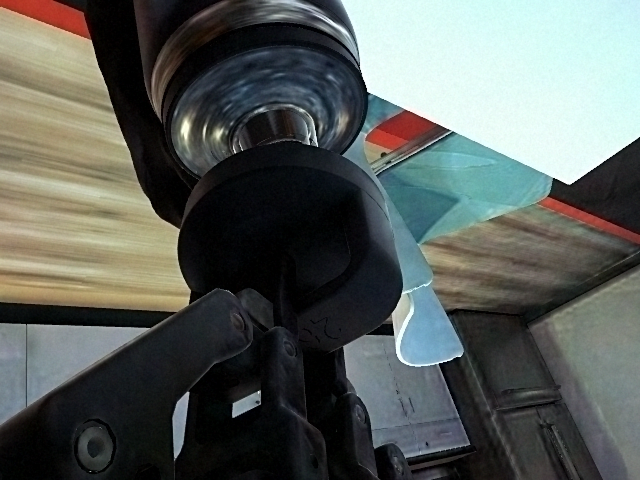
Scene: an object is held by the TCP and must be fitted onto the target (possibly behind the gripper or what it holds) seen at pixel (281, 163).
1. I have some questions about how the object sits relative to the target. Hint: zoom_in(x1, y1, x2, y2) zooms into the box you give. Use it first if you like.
zoom_in(150, 110, 420, 380)
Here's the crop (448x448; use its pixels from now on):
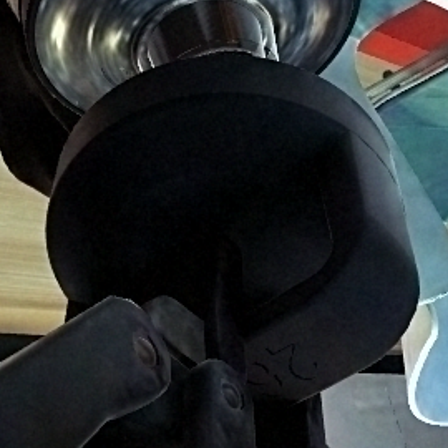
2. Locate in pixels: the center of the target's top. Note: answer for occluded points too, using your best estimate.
[218, 89]
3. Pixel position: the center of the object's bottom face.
[228, 205]
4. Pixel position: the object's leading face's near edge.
[195, 55]
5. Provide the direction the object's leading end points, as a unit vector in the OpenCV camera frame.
[-0.05, -0.62, 0.78]
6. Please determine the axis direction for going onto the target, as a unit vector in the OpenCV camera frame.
[-0.26, -0.83, 0.50]
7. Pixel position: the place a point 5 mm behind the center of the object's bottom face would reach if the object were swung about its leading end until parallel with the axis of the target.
[233, 224]
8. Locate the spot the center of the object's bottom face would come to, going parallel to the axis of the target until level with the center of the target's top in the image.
[210, 141]
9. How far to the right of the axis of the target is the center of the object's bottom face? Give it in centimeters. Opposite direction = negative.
-0.49
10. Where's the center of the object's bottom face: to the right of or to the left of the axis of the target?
left
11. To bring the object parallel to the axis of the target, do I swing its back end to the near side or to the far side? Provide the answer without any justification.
far side
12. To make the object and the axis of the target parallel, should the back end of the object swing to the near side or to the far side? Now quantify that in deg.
21.8° to the far side
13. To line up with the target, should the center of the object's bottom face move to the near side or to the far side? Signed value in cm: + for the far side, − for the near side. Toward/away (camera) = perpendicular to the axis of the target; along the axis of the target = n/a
-1.75
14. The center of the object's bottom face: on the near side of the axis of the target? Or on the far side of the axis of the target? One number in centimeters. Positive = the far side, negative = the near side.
1.75
